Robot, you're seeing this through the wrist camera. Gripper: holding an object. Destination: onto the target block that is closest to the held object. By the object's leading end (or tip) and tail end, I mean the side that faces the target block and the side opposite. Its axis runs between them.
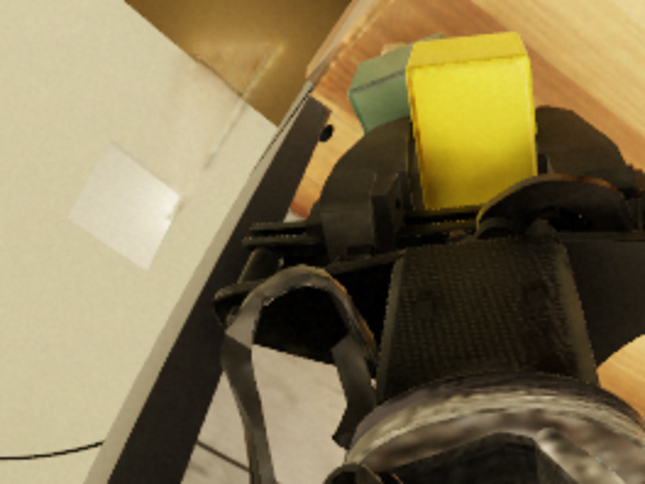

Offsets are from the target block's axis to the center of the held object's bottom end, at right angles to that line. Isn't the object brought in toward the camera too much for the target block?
No
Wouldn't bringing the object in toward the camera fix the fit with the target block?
Yes
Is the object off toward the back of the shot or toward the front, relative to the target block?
Toward the back
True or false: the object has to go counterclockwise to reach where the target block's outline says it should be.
True.
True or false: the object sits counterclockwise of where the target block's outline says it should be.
False.
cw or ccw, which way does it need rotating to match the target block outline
ccw
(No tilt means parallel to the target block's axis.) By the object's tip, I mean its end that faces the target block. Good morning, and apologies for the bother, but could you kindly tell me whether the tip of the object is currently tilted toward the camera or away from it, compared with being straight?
Away
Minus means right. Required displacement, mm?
17.8 mm
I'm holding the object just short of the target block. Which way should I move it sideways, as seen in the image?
Left.
